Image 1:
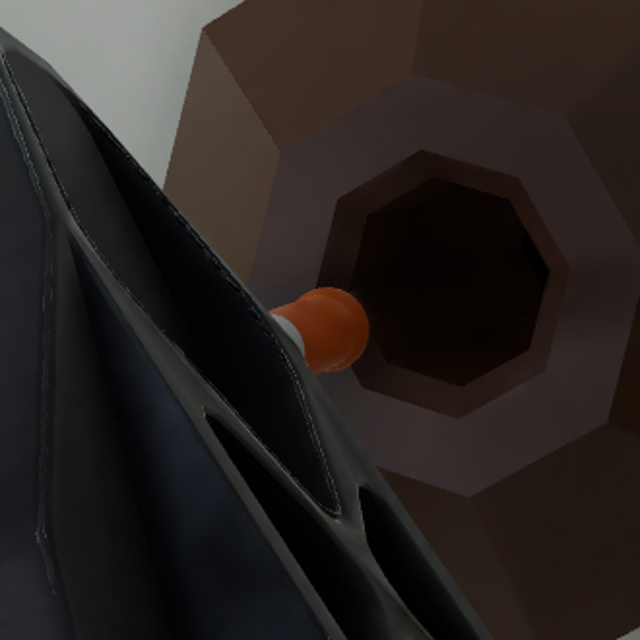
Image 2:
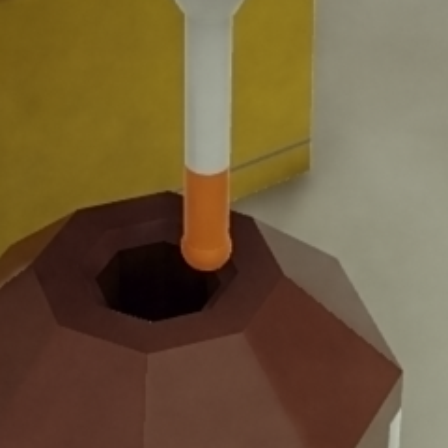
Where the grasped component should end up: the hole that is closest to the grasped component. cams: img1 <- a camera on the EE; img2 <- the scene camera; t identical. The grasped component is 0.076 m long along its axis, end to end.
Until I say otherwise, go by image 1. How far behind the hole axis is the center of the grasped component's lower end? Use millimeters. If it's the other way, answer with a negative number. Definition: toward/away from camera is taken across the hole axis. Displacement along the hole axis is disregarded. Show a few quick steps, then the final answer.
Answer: Image 1: leading end at (340, 324), hole at (439, 283)
Image 2: leading end at (206, 265), hole at (158, 269)
Let g be the gap along the axis, d the offset away from image 1's camera, and s the offset downward in image 1
s ≈ 0.7 mm
In image 1 it looks 5.9 mm out along the axis: 0.3 g + 0.95 d - 0.01 s = 5.9
In image 2 it looks 0.2 mm out along the axis: 0.76 g - 0.44 d + 0.48 s = 0.2
Solving: g = 2.9 mm, d = 5.3 mm
So: 5.3
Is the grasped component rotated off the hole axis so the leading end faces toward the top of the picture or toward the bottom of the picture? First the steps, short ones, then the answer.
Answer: Leading end at (340, 324)
10 mm back along its center line: (281, 346)
If it were straight, that would be at (280, 341)
The difference has a component of 5.6 px toward the bottom of the picture
At about 19.19 px/mm, that's 5.6 / 19.19 = 0.3 mm
Its rear end leans asin(0.3 / 10) = 2° that way, so its leading end points toward the top of the picture
So: up
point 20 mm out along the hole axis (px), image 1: (324, 314)
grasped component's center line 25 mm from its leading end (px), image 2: (208, 38)
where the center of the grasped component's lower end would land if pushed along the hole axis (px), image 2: (206, 288)
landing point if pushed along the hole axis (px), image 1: (357, 319)
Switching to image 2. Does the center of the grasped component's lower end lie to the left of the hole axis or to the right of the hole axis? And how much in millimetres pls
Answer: right, 4.5 mm
